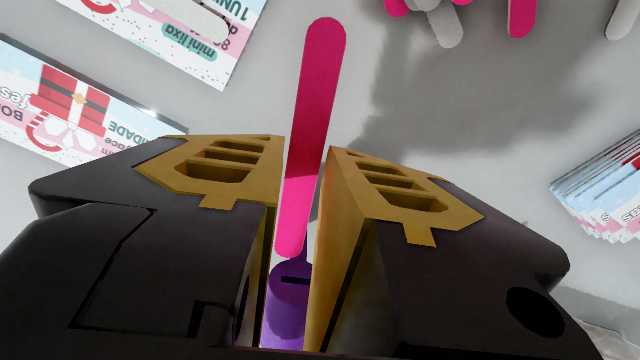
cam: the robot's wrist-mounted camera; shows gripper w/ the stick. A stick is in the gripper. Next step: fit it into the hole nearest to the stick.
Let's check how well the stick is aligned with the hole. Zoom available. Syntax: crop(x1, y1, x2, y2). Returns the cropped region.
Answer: crop(220, 190, 350, 320)
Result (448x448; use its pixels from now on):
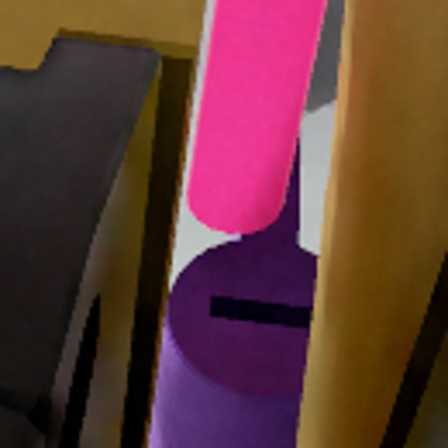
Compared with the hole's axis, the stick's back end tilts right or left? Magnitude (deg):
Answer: 0°
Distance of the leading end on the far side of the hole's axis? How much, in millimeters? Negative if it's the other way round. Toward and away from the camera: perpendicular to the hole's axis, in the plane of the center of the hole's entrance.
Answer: 4.0
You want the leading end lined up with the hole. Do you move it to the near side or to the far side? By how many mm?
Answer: Near side, 4.0 mm
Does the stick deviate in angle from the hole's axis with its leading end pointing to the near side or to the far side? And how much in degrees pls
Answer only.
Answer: Near side, 2°
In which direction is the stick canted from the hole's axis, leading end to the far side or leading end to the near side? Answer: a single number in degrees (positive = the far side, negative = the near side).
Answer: -2
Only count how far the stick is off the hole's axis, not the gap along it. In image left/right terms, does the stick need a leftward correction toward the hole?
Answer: No
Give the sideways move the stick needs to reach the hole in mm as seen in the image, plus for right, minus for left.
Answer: +5.5 mm
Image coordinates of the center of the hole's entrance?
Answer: (265, 312)
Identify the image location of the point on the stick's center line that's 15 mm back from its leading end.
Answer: (248, 123)
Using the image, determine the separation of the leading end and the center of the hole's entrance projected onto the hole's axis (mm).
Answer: 6.9 mm
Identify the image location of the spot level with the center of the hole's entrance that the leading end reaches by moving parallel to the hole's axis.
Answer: (220, 273)
